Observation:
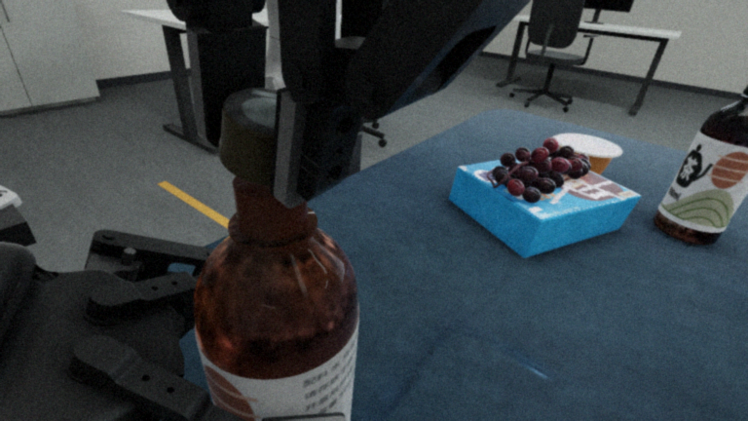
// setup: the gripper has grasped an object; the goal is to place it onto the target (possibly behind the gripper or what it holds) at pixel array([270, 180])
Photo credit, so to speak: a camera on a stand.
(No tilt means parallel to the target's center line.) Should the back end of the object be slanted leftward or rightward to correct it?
It should be slanted leftward.

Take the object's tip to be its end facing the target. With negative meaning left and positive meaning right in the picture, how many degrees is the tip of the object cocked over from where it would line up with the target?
-9°

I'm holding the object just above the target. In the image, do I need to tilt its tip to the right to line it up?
Yes

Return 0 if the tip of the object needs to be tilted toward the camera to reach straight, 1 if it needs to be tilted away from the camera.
0

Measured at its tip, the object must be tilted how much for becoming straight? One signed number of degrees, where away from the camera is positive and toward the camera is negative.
-12°
